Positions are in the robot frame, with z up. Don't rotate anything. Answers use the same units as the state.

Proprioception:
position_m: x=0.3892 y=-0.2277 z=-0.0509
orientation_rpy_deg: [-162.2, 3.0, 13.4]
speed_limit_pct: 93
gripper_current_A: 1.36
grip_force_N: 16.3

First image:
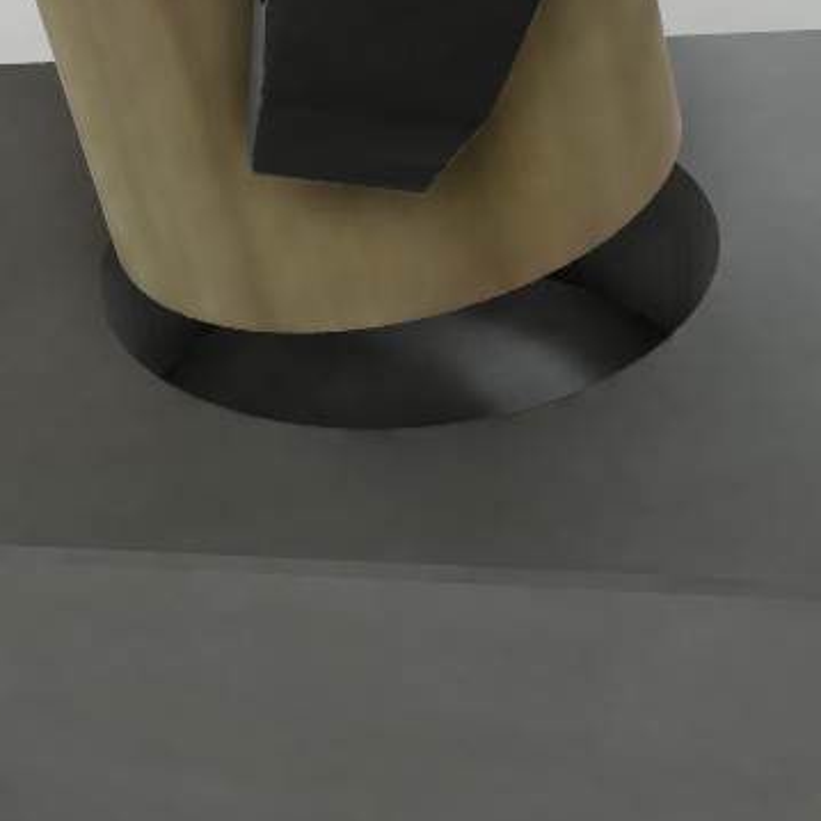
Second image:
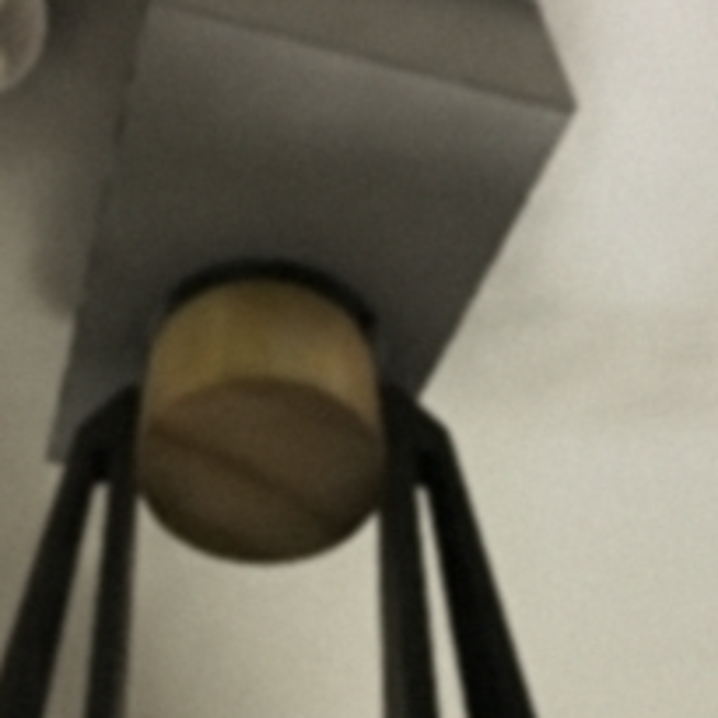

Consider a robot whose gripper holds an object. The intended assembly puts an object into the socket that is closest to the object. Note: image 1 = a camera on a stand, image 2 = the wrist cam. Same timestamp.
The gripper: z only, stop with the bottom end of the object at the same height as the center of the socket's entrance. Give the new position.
x=0.3892 y=-0.2277 z=-0.0558
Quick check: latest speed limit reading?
93%
